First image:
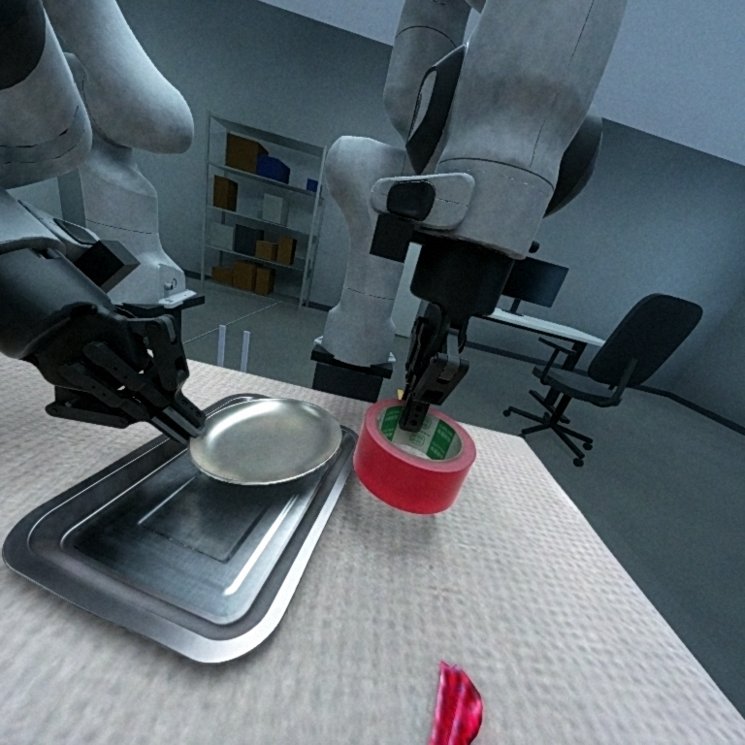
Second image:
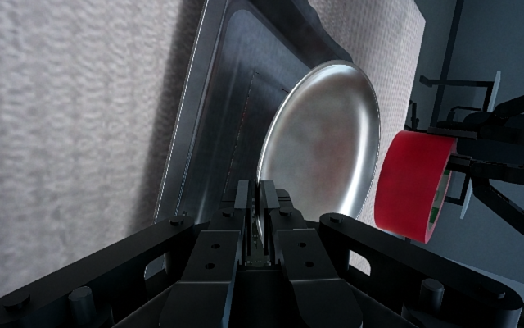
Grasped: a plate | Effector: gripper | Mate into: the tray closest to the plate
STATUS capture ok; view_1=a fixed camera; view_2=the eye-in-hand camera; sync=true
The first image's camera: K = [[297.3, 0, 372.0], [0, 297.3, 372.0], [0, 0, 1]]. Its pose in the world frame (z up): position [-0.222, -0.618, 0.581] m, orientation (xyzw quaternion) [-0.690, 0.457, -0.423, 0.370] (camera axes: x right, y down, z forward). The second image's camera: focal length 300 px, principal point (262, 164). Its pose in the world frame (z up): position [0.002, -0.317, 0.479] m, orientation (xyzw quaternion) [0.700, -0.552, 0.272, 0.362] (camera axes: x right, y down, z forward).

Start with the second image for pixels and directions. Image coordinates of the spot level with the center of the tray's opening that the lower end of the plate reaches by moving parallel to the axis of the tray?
(291, 160)
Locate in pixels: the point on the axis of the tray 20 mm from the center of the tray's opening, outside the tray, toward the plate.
(298, 201)
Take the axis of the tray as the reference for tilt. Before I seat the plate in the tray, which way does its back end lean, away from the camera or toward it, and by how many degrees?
Toward the camera, by 7 degrees.
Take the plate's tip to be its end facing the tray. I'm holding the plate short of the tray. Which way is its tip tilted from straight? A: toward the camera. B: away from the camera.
B
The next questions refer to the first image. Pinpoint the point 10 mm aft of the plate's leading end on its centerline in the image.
(270, 433)
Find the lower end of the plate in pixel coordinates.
(270, 442)
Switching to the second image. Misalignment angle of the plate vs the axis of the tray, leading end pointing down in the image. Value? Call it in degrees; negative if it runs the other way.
-2
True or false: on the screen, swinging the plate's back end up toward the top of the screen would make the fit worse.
False
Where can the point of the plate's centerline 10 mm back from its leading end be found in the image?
(328, 169)
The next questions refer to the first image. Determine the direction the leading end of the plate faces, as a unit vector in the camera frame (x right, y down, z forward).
[-0.12, 0.92, 0.38]
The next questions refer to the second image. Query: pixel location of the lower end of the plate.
(316, 165)
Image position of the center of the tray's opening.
(274, 193)
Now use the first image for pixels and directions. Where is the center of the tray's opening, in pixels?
(242, 470)
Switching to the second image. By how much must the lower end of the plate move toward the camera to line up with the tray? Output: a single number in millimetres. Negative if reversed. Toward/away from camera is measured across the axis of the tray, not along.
10
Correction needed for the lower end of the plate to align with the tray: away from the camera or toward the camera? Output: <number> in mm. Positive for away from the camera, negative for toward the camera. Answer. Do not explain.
-10
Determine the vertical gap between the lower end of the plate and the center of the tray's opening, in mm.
20
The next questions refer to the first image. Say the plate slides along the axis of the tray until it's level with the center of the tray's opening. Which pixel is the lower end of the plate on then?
(268, 458)
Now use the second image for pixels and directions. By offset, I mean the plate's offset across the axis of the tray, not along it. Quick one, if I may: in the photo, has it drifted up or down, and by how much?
Up, 27 mm
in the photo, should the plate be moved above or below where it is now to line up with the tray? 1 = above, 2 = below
2
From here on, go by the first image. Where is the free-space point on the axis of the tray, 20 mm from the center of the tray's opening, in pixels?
(244, 453)
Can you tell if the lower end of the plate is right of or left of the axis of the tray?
right
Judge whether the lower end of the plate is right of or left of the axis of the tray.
right
